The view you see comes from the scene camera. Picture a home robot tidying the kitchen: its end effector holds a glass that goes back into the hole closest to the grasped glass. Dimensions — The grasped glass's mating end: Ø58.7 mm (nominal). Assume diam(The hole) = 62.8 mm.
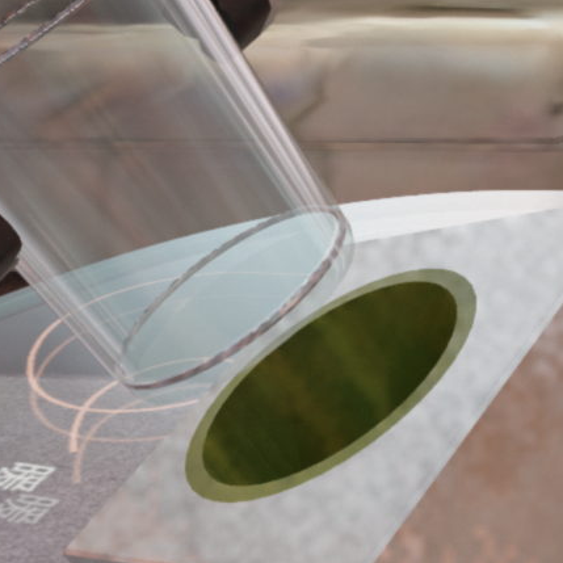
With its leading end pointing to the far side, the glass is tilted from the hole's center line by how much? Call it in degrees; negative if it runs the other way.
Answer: 0

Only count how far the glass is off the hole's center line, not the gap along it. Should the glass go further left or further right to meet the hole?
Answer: right

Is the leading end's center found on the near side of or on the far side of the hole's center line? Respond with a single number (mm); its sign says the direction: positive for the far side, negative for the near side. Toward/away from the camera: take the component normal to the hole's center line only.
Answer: -0.6
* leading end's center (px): (242, 311)
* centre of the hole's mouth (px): (326, 378)
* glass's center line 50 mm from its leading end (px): (91, 111)
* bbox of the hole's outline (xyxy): [203, 281, 457, 485]
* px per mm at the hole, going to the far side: 1.9
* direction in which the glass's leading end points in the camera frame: [0.54, 0.75, 0.38]
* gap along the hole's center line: 23.1 mm
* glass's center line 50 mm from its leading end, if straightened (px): (92, 110)
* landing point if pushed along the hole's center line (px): (304, 395)
